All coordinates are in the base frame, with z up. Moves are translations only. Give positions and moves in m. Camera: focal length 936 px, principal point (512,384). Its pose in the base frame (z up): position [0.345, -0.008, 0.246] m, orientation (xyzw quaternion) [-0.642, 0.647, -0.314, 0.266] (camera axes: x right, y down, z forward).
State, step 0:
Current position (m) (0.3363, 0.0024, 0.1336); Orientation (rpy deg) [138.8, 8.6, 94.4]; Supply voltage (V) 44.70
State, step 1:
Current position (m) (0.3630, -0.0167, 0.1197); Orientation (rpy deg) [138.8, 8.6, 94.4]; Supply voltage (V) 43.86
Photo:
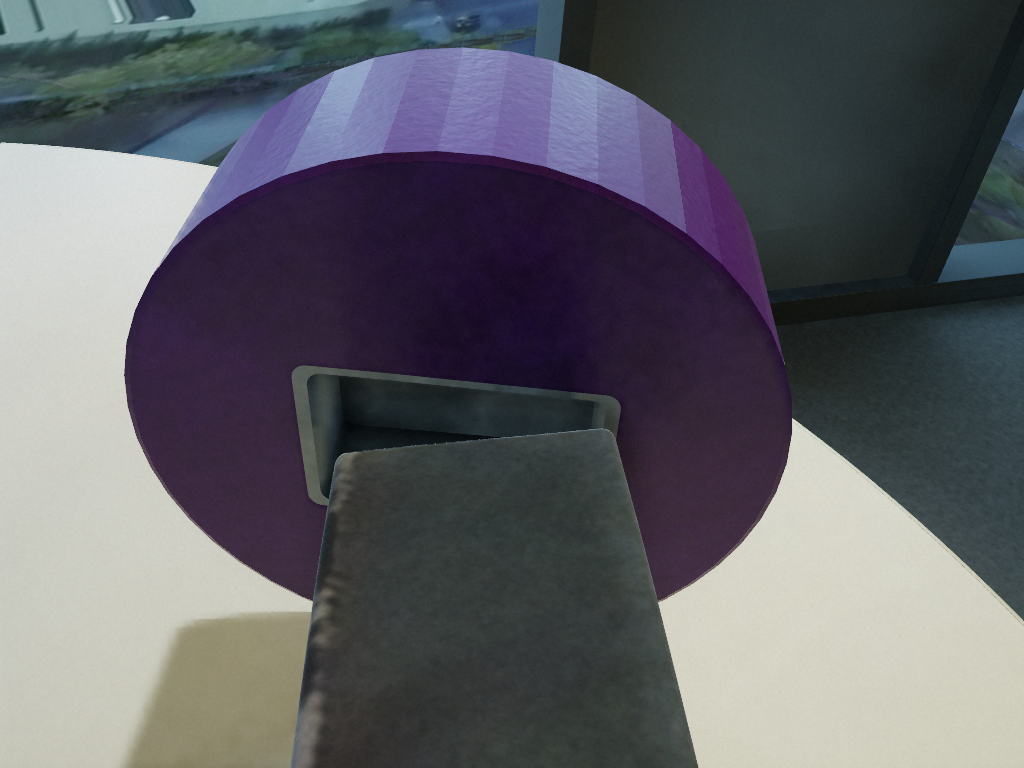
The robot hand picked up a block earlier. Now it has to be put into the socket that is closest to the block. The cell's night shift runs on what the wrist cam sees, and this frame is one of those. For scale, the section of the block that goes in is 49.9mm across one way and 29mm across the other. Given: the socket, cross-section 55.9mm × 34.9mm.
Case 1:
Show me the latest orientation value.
[138.8, 8.6, 94.4]
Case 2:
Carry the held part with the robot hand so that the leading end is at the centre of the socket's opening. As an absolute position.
(0.3756, -0.0118, 0.1172)
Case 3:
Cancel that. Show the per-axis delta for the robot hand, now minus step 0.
(0.0267, -0.0191, -0.0139)
